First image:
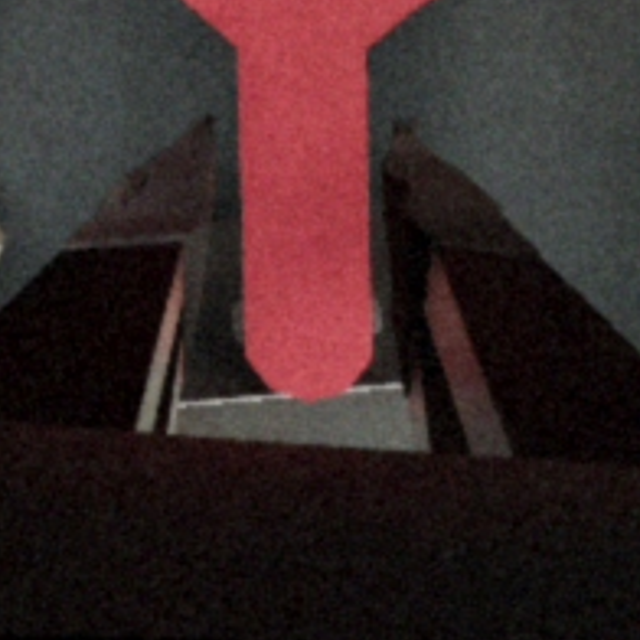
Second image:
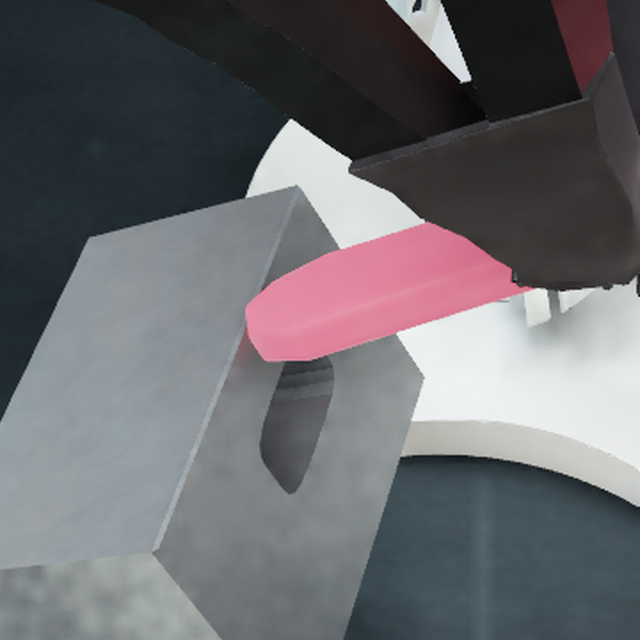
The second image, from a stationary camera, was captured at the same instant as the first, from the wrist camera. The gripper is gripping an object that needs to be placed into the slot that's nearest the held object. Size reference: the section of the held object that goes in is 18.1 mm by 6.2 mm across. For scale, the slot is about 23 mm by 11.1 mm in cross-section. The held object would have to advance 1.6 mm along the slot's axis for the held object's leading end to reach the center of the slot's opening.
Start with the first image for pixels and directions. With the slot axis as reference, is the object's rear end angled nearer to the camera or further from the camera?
Nearer
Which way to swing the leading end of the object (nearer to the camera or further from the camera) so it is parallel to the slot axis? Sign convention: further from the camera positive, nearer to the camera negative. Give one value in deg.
-4
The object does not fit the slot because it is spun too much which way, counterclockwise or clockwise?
clockwise
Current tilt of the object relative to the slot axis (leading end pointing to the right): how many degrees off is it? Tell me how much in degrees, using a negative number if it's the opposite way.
-1
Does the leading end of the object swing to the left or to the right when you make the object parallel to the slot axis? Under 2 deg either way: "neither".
neither
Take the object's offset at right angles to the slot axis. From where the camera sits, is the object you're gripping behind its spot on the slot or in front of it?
In front
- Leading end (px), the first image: [305, 383]
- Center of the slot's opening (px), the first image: [306, 317]
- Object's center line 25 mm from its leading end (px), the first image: [311, 277]
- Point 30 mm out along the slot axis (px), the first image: [311, 174]
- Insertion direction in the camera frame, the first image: [-0.08, 0.63, 0.77]
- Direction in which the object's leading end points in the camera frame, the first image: [-0.10, 0.57, 0.82]
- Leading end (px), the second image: [260, 321]
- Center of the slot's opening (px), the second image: [298, 410]
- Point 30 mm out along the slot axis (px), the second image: [514, 375]
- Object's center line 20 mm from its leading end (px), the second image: [396, 284]
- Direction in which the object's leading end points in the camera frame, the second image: [-0.70, 0.19, 0.69]
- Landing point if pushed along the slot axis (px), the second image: [249, 323]
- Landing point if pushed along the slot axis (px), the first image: [304, 390]
